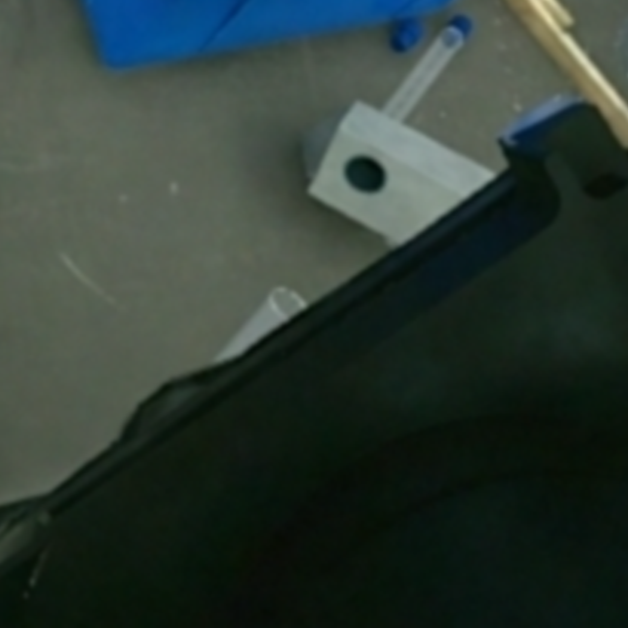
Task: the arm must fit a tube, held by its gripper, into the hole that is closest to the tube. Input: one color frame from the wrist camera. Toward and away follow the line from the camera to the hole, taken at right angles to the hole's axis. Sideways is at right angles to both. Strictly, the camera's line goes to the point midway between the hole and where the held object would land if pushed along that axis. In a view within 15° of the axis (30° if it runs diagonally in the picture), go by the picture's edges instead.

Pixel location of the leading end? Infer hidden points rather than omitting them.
[288, 305]
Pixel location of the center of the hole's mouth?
[365, 174]
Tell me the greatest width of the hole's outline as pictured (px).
40
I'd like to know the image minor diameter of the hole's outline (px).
32
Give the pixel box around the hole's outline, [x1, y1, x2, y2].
[346, 157, 384, 191]
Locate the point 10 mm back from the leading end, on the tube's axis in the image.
[270, 327]
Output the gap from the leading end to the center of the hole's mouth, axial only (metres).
0.078
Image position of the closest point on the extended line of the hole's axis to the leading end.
[286, 305]
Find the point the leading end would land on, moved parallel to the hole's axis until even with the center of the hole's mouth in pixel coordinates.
[366, 174]
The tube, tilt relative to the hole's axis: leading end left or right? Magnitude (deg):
7.1 degrees right
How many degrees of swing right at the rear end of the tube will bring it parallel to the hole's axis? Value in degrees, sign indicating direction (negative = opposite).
7.1
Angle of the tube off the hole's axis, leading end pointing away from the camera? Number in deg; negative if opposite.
-6.6
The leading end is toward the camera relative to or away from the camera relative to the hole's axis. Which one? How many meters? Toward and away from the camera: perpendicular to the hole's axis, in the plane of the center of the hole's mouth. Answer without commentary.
0.001 m toward
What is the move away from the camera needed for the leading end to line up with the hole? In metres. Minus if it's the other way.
0.001
